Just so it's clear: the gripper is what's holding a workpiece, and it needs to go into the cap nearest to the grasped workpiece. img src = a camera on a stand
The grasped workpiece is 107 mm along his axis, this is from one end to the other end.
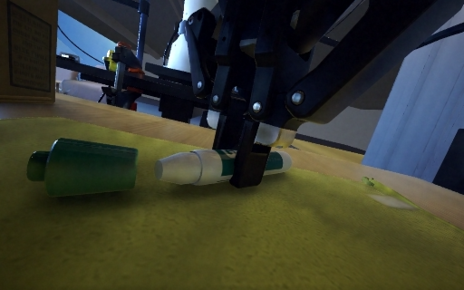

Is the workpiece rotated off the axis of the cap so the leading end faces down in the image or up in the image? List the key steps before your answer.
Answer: Leading end at (158, 169)
50 mm back along its center line: (238, 164)
If it were straight, that would be at (253, 172)
The difference has a component of 7.5 px up in the image
At about 1.71 px/mm, that's 7.5 / 1.71 = 4.4 mm
Its back end leans asin(4.4 / 50) = 5° that way, so its leading end points down in the image
Final answer: Down
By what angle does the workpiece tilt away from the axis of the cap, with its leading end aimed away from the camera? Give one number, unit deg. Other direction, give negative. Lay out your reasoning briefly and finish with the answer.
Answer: Leading end at (158, 169)
50 mm back along its center line: (238, 164)
If it were straight, that would be at (253, 172)
The difference has a component of 12.3 px away from the camera
At about 1.02 px/mm, that's 12.3 / 1.02 = 12.1 mm
Its back end leans asin(12.1 / 50) = 14° that way, so its leading end points toward the camera
Final answer: -14
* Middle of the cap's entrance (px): (135, 168)
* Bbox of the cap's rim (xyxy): [133, 150, 137, 187]
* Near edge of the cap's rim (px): (136, 168)
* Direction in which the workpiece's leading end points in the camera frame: [-0.69, -0.04, -0.72]
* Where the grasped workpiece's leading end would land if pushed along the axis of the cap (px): (135, 169)
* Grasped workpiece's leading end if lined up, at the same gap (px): (157, 169)
